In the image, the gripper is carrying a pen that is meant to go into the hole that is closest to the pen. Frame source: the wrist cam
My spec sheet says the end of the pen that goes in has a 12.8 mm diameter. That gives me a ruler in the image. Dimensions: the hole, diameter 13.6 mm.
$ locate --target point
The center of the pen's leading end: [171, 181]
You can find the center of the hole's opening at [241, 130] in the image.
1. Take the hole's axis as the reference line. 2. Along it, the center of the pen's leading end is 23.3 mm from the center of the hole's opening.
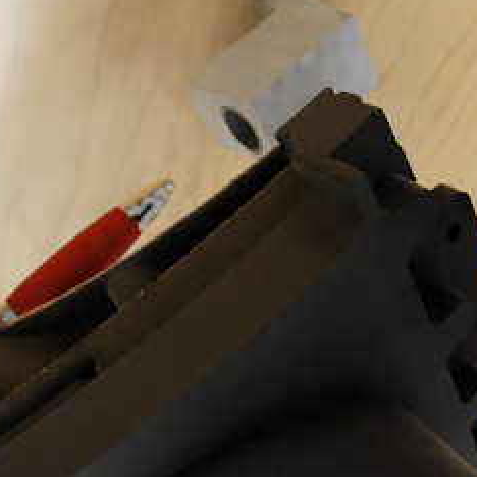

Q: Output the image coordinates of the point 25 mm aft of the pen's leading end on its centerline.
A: [101, 244]

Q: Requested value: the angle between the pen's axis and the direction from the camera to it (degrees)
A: 78°

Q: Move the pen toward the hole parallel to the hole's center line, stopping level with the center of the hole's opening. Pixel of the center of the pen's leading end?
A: [234, 129]

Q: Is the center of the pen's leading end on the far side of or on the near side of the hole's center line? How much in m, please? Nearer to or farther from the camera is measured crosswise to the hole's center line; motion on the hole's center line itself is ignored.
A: far side, 0.0035 m

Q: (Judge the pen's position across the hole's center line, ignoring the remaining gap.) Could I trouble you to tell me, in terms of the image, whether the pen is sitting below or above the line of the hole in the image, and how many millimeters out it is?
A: Above, 1.6 mm

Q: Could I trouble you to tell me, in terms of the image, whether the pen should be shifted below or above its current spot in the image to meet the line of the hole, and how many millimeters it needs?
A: Below, 1.6 mm

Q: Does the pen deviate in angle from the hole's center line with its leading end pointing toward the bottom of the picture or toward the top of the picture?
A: up

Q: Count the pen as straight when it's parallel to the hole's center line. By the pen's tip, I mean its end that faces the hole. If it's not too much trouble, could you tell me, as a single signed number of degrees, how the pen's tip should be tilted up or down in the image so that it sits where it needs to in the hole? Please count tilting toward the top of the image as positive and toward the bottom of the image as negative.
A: -3°

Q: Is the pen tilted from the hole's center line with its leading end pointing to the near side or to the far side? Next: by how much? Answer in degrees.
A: near side, 1°
